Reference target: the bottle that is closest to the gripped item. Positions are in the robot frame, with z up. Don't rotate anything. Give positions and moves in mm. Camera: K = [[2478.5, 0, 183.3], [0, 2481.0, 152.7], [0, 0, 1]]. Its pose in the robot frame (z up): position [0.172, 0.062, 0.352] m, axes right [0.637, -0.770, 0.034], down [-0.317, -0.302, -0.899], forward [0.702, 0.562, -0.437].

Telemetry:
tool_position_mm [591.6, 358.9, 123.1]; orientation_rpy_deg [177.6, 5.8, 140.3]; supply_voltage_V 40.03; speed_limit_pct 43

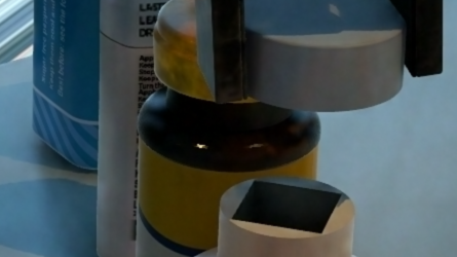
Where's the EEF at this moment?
[591.6, 358.9, 123.1]

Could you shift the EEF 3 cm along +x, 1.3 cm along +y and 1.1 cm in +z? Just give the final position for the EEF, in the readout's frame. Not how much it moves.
[621.6, 371.9, 134.1]
